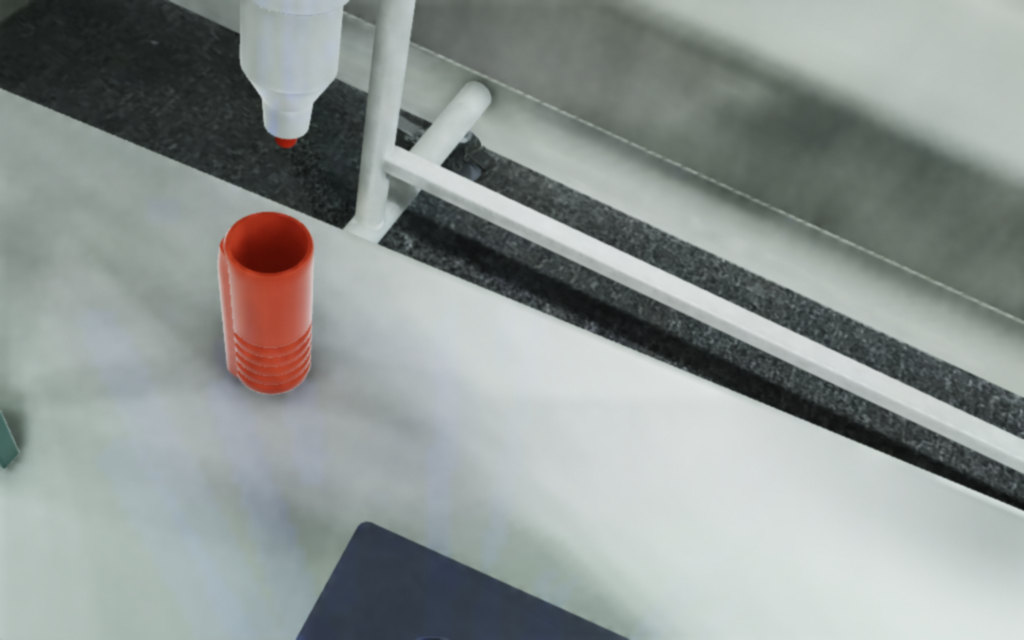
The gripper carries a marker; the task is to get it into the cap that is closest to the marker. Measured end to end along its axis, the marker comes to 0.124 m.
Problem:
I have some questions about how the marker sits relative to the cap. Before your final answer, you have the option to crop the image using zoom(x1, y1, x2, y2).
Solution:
zoom(80, 0, 510, 430)
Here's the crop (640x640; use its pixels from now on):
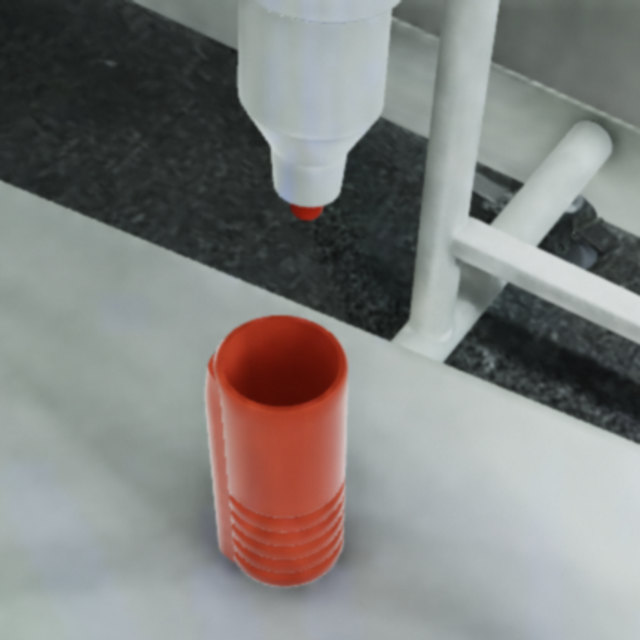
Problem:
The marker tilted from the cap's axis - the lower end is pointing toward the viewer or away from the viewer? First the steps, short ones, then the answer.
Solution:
If it were straight, the marker would be seen about 45° from end-on
It's seen about 49° from end-on
Its rear end leans 49 - 45 = 4° away from the viewer, so its lower end points toward the viewer
=> Toward
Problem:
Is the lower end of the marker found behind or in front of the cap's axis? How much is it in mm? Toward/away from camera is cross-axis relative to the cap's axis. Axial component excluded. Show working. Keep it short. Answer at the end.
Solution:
Lower end at (306, 215), cap at (281, 362)
Gap along the axis ≈ 31.6 mm
Pushed straight in, it lands at (303, 394)
Its miss has a component of 31.6 px toward the viewer
Scale that way ≈ 6.08 px/mm
Offset = 31.6 / 6.08 = 5.2 mm
=> 5.2 mm in front
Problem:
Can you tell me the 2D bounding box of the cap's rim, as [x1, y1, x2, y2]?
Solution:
[223, 320, 339, 407]
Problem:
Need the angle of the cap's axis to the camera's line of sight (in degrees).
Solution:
40
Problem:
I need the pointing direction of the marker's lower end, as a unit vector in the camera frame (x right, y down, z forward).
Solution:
[-0.21, 0.64, 0.74]
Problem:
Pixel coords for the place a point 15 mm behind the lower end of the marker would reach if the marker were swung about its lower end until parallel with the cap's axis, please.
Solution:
(307, 109)
